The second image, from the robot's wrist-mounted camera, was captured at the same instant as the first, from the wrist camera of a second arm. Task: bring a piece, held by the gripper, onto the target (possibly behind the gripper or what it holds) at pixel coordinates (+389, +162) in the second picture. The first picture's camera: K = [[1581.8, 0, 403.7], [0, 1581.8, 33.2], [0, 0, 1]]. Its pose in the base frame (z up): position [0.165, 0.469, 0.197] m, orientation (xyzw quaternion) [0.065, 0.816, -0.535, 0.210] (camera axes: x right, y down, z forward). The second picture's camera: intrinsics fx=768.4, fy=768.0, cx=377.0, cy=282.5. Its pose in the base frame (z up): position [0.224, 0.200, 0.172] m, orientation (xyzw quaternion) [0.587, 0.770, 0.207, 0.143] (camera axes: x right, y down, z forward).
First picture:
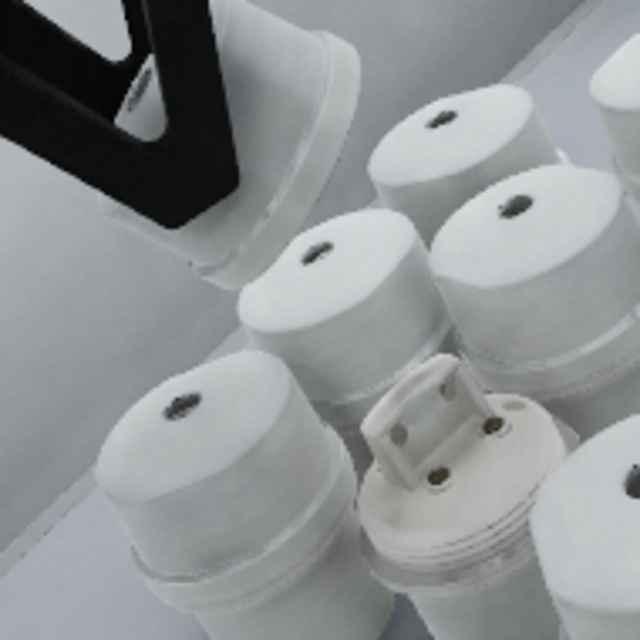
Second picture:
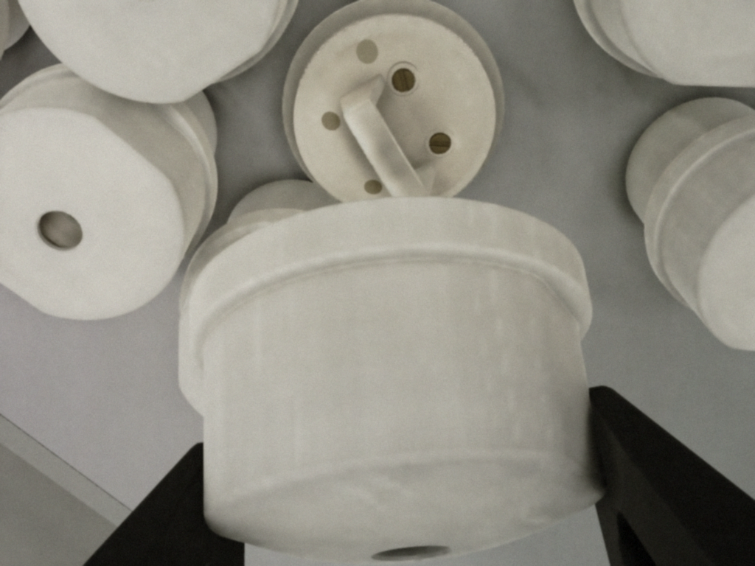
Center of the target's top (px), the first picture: [405, 385]
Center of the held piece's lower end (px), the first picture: [286, 165]
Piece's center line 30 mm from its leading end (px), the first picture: [145, 92]
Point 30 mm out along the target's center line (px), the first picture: [340, 263]
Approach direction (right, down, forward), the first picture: [0.41, 0.85, 0.34]
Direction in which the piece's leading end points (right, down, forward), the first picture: [0.82, 0.46, 0.33]
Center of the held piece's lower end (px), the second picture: [388, 305]
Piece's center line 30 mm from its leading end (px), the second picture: [410, 542]
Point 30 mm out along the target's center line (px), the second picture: [396, 230]
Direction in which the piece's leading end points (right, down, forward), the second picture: [-0.08, -0.88, 0.47]
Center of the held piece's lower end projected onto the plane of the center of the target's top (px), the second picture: [378, 164]
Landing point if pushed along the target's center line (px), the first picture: [402, 381]
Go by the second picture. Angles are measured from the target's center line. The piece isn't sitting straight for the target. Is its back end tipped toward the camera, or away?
Away
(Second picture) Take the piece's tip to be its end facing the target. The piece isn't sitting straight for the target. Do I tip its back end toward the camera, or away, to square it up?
Toward
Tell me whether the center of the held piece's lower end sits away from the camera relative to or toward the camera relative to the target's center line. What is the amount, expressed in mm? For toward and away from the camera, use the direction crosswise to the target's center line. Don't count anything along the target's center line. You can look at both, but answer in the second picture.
0 mm
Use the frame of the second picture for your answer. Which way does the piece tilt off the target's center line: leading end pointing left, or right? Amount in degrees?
Left, 1 deg
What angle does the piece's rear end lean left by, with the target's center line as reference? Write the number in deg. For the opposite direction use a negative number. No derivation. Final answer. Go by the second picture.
-1
